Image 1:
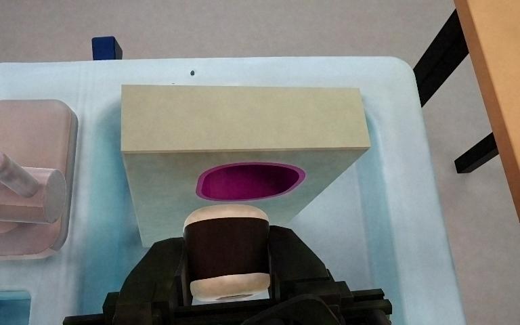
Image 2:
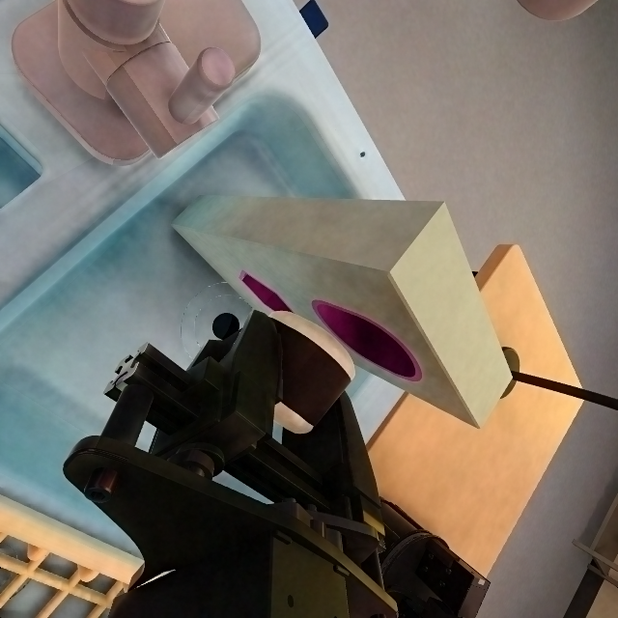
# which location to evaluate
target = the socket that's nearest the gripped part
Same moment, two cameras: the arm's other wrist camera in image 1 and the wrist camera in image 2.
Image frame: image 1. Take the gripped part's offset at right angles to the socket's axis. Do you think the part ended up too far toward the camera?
No
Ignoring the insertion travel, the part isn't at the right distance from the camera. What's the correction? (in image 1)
Bring it closer to the camera.
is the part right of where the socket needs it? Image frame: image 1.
no
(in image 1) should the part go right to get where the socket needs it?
yes
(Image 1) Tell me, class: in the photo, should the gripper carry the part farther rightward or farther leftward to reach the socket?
It should carry it farther rightward.
